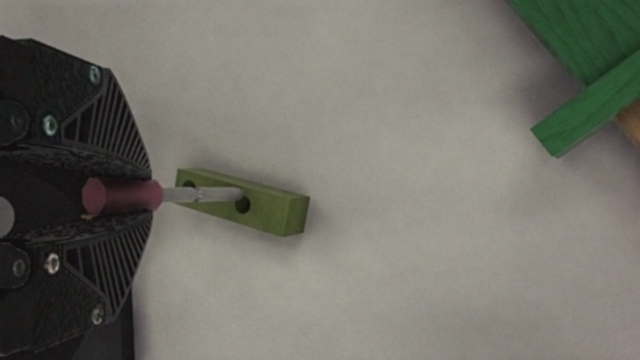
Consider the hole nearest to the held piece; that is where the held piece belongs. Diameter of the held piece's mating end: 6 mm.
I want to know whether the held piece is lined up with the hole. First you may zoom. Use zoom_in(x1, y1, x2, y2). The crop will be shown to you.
zoom_in(200, 140, 300, 240)
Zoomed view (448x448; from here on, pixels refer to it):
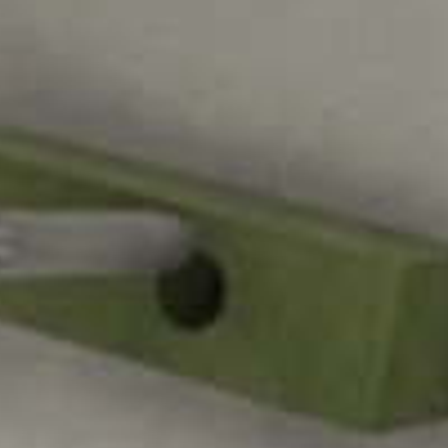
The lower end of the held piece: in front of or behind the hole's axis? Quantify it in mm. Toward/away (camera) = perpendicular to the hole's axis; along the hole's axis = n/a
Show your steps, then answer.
Leading end at x=188, y=242, hole at x=190, y=289
Gap along the axis ≈ 0.5 mm
Pushed straight in, it lands at x=190, y=241
Its miss has a component of 3.6 px toward the viewer
Scale that way ≈ 7.9 px/mm
Offset = 3.6 / 7.9 = 0.5 mm
Answer: In front, 0.5 mm
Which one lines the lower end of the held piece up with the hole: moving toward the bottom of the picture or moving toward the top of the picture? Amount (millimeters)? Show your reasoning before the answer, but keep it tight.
Leading end at x=188, y=242, hole at x=190, y=289
Gap along the axis ≈ 0.5 mm
Pushed straight in, it lands at x=190, y=241
Its miss has a component of 47.9 px toward the top of the picture
Scale that way ≈ 9.54 px/mm
Offset = 47.9 / 9.54 = 5.0 mm
Answer: Down, 5.0 mm
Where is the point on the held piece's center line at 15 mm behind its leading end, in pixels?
x=94, y=243
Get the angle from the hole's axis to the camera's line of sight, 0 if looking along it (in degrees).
35 degrees
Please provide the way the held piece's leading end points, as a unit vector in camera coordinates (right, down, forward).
[0.49, 0.01, 0.87]
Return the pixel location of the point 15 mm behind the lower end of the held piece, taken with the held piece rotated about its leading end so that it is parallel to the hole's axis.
x=100, y=248
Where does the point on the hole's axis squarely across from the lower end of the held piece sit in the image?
x=188, y=290
